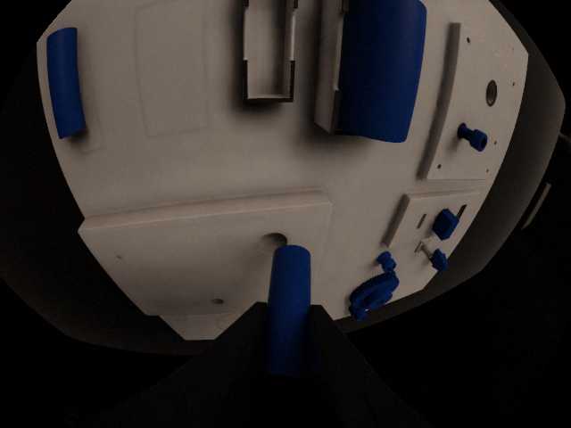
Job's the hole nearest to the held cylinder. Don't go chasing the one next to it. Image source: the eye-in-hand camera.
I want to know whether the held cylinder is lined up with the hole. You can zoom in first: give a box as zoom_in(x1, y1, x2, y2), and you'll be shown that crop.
zoom_in(150, 138, 440, 428)
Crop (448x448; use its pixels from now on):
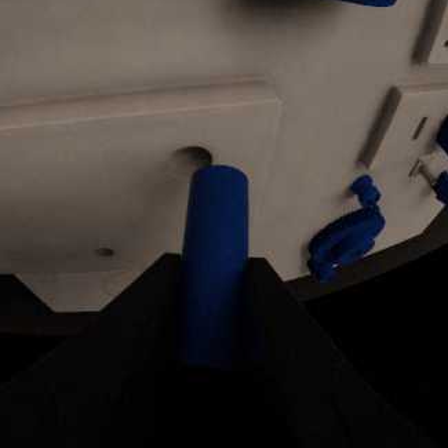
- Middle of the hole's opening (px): (189, 163)
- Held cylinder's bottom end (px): (219, 181)
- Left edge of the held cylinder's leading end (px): (191, 181)
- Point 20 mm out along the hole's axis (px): (199, 208)
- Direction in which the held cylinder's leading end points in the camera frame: [0.07, -0.70, 0.72]
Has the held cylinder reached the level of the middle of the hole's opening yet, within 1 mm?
No
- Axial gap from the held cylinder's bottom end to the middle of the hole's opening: 22.4 mm
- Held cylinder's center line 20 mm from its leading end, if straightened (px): (238, 242)
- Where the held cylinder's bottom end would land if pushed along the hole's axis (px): (204, 129)
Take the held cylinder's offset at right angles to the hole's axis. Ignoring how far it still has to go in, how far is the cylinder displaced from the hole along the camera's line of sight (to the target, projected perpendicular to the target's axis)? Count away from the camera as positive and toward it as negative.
-14.5 mm
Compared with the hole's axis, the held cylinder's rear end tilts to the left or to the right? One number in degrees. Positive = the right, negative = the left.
-16.2
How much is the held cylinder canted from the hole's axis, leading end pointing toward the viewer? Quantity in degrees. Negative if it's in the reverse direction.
2.6
